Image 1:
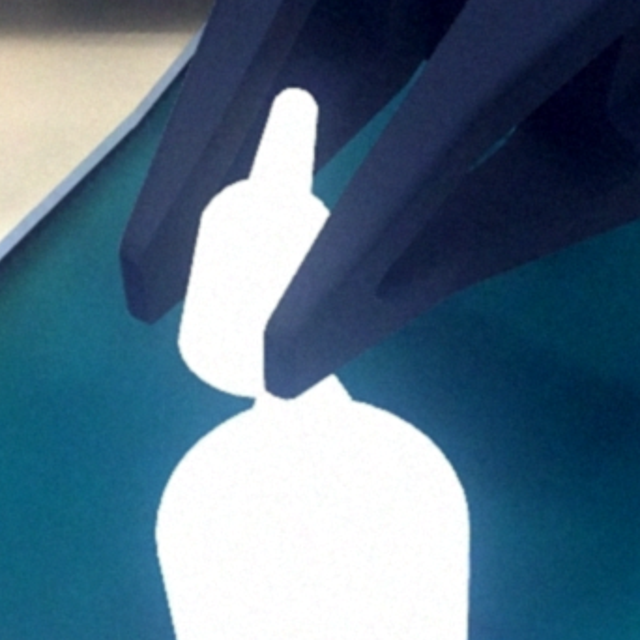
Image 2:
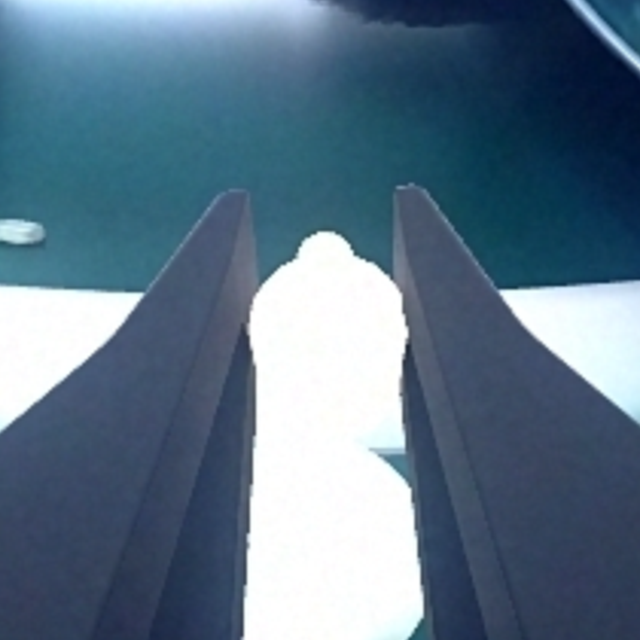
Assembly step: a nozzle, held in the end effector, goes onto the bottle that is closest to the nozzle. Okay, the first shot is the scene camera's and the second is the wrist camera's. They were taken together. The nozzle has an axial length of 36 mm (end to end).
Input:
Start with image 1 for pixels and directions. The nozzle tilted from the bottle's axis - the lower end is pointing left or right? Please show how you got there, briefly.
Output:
Lower end at (247, 347)
30 mm back along its center line: (291, 150)
If it were straight, that would be at (226, 161)
The difference has a component of 66.2 px right
At about 9.17 px/mm, that's 66.2 / 9.17 = 7.2 mm
Its tail end leans asin(7.2 / 30) = 14° that way, so its lower end points left
So: left
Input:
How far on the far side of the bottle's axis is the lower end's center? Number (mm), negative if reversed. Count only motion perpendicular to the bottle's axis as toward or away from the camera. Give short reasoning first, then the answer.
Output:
Image 1: lower end at (247, 347), bottle at (302, 403)
Image 2: lower end at (330, 373), bottle at (302, 492)
Let g be the gap along the axis, d the offset away from image 1's camera, and s the offset to the right in image 1
s ≈ -6.3 mm
In image 1 it looks 7.3 mm out along the axis: 0.65 g + 0.76 d + 0.02 s = 7.3
In image 2 it looks 14.9 mm out along the axis: 0.38 g - 0.6 d - 0.7 s = 14.9
Solving: g = 18.3 mm, d = -5.9 mm
So: -5.9
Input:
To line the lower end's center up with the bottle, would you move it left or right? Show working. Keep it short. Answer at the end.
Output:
Lower end at (247, 347), bottle at (302, 403)
Gap along the axis ≈ 18.3 mm
Pushed straight on, it lands at (258, 441)
Its miss has a component of 47.6 px left
Scale that way ≈ 7.57 px/mm
Offset = 47.6 / 7.57 = 6.3 mm
So: right
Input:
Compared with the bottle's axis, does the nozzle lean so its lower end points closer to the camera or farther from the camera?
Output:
closer
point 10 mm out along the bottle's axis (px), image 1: (298, 353)
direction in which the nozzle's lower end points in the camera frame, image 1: [-0.19, 0.67, 0.72]
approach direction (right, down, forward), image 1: [0.04, 0.61, 0.79]
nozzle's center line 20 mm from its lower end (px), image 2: (322, 314)
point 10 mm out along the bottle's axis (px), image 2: (310, 463)
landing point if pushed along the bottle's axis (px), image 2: (315, 437)
